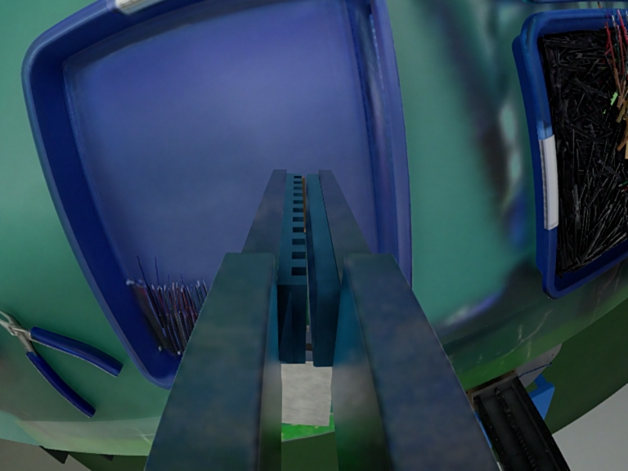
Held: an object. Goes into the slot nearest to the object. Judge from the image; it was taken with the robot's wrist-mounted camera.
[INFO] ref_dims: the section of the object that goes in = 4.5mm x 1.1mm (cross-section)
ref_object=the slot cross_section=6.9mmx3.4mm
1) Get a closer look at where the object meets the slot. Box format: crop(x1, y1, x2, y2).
crop(250, 290, 350, 390)
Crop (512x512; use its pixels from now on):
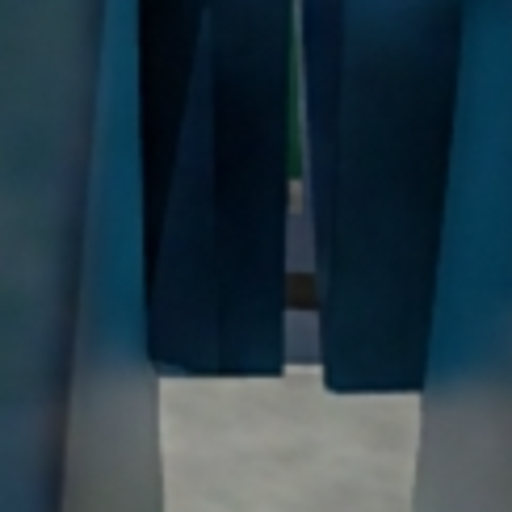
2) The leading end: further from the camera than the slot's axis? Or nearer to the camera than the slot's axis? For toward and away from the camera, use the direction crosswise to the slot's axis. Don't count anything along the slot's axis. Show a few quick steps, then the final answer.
Leading end at [269, 207], slot at [284, 289]
Gap along the axis ≈ 0.7 mm
Pushed straight in, it lands at [269, 214]
Its miss has a component of 75.3 px further from the camera
Scale that way ≈ 10.54 px/mm
Offset = 75.3 / 10.54 = 7.1 mm
=> further
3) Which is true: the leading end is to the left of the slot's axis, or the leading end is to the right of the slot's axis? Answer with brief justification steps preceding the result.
Leading end at [269, 207], slot at [284, 289]
Gap along the axis ≈ 0.7 mm
Pushed straight in, it lands at [269, 214]
Its miss has a component of 14.6 px to the left
Scale that way ≈ 15.48 px/mm
Offset = 14.6 / 15.48 = 0.9 mm
=> left
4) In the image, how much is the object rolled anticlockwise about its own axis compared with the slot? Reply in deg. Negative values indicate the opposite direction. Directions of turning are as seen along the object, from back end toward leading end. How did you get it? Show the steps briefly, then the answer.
Across its leading end, its midline runs from [236, 201] to [301, 212]
Matched to the slot, that would run from [236, 205] to [302, 209]
So it's rolled about 9° clockwise
=> -9
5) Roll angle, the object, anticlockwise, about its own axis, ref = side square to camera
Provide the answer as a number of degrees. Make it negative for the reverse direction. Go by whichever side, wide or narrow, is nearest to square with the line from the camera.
-15
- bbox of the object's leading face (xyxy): [236, 199, 302, 215]
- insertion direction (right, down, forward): [-0.02, 0.90, 0.43]
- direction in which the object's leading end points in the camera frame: [-0.01, 0.89, 0.45]
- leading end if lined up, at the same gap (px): [284, 282]
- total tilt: 2 degrees
